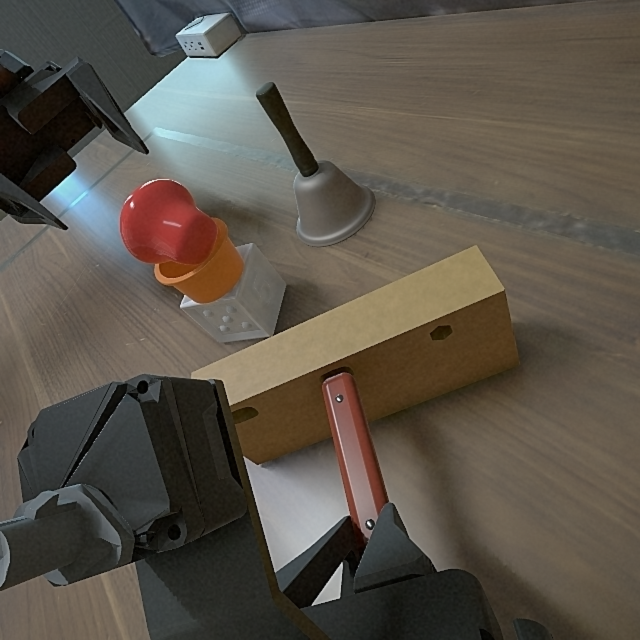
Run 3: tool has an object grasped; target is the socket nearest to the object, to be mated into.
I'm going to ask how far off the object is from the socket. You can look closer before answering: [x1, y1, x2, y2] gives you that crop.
[240, 320, 420, 500]
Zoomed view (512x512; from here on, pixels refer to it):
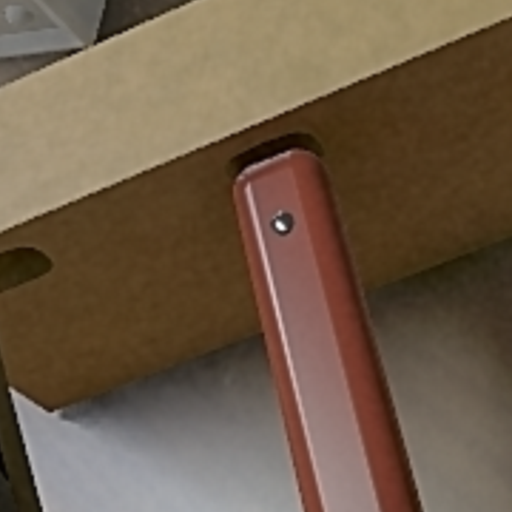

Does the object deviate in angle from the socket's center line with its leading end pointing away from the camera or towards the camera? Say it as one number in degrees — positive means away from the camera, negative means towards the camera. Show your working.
Leading end at (276, 163)
50 mm back along its center line: (347, 445)
If it were straight, that would be at (339, 432)
The difference has a component of 17.3 px away from the camera
At about 2.68 px/mm, that's 17.3 / 2.68 = 6.5 mm
Its tail end leans asin(6.5 / 50) = 7° that way, so its leading end points towards the camera
Answer: -7

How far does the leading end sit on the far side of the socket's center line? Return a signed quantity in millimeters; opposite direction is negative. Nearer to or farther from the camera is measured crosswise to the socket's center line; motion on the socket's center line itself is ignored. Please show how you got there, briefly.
Leading end at (276, 163), socket at (273, 160)
Gap along the axis ≈ 3.6 mm
Pushed straight in, it lands at (272, 146)
Its miss has a component of 12.9 px towards the camera
Scale that way ≈ 3.23 px/mm
Offset = 12.9 / 3.23 = 4.0 mm
Answer: -4.0
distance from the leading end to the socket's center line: 4.0 mm
